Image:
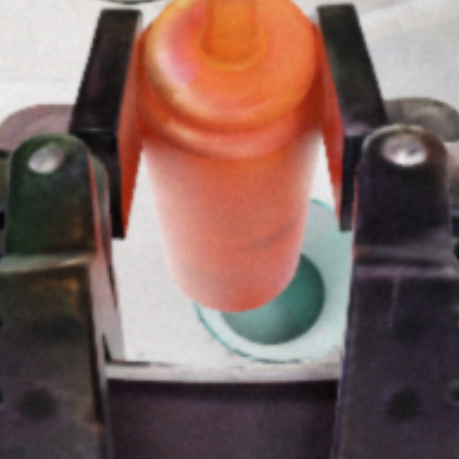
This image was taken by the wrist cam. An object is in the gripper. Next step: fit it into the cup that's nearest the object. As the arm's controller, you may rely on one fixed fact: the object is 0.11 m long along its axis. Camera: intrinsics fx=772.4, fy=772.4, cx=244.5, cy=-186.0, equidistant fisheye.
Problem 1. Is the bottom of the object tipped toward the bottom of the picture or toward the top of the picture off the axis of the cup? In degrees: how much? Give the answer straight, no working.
Down, 10°
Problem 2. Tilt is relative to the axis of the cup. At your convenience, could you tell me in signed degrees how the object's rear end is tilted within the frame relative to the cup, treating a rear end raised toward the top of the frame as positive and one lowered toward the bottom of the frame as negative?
+10°
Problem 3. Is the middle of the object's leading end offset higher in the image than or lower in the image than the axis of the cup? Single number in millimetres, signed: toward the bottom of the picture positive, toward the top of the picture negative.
-6.7
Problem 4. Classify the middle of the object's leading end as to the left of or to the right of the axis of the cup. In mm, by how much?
Left, 13.2 mm
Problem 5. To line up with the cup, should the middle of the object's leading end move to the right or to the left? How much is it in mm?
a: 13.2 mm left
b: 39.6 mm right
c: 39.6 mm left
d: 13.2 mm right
d
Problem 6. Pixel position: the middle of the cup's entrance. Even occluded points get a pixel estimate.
(283, 278)
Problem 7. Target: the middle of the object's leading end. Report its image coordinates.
(232, 251)
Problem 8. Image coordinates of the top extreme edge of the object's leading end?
(232, 192)
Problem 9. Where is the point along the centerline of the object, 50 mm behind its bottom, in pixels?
(236, 178)
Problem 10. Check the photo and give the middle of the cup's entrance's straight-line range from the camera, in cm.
21.2 cm
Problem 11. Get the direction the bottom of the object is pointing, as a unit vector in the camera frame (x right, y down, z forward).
[-0.03, 0.77, 0.64]
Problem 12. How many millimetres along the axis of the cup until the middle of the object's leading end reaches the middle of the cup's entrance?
Can't tell exactly from nearly end-on: about 0 to 14 mm. A look from the side would settle it.
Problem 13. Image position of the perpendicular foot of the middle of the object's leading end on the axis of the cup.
(284, 276)
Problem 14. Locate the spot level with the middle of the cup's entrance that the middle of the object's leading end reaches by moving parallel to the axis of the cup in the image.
(232, 253)
